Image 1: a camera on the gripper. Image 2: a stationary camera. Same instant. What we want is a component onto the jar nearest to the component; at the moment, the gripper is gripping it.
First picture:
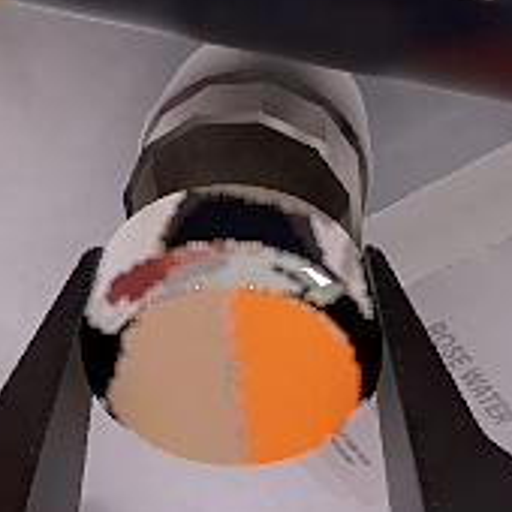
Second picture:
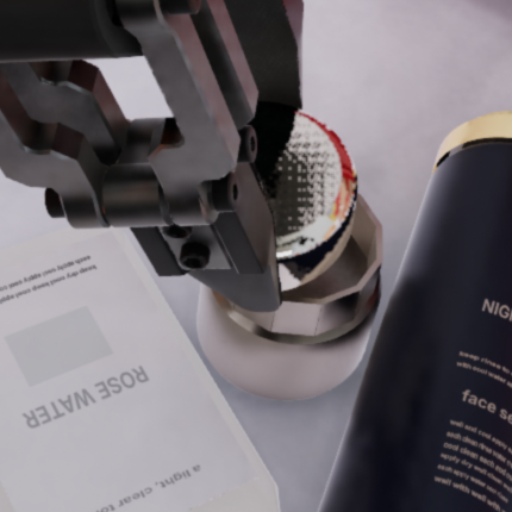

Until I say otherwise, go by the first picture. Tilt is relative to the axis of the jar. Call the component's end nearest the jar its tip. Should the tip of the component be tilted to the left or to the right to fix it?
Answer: The tip should be tilted to the right.
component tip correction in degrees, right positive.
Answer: 8
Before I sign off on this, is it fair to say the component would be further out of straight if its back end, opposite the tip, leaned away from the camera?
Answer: Yes
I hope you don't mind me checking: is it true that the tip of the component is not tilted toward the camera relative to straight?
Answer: No
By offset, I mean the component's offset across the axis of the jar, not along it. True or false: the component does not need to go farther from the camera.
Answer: True
